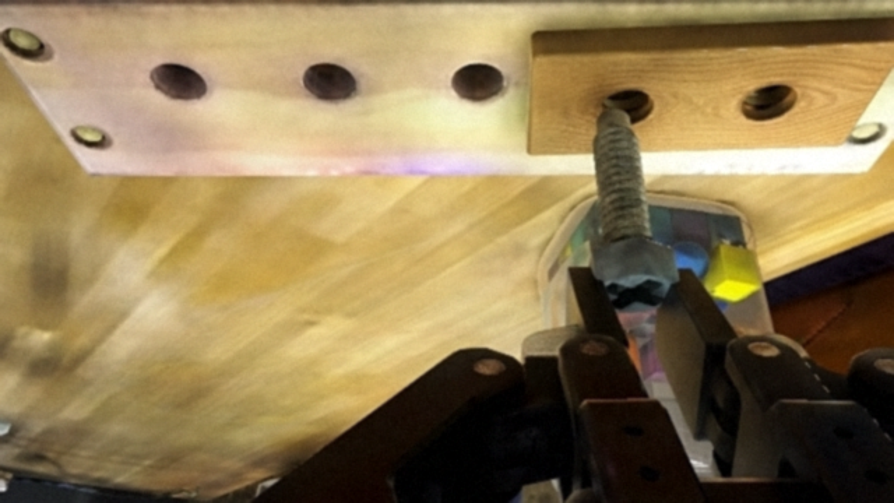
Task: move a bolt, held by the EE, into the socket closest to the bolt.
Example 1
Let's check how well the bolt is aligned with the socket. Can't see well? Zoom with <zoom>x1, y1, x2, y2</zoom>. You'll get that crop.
<zoom>480, 70, 720, 310</zoom>
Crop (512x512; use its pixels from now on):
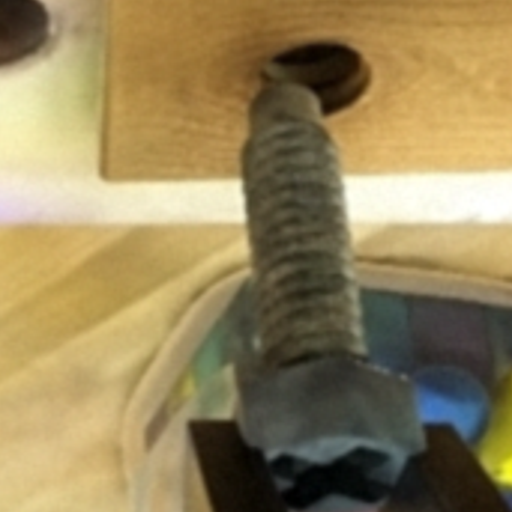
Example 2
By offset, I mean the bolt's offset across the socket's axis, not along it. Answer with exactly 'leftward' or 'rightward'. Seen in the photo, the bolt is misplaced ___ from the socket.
leftward
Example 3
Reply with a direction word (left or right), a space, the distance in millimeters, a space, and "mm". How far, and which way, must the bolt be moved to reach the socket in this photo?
right 3.8 mm
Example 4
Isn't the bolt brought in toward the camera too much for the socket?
Yes
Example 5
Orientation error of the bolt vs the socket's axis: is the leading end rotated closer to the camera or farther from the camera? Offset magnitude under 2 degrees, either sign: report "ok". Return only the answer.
ok
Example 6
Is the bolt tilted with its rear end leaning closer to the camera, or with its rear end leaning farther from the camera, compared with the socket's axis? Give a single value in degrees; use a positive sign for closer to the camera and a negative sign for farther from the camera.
1
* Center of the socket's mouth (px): x=312, y=82
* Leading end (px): x=282, y=104
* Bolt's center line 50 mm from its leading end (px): x=326, y=472
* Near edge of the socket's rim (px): x=308, y=46
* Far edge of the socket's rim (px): x=317, y=117
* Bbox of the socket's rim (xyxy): [256, 44, 370, 118]
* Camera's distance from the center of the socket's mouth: 20.2 cm
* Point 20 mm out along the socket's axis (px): x=332, y=215
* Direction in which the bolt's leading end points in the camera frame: [0.02, -0.86, 0.51]
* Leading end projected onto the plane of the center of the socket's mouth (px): x=278, y=76
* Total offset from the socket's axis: 4.5 mm
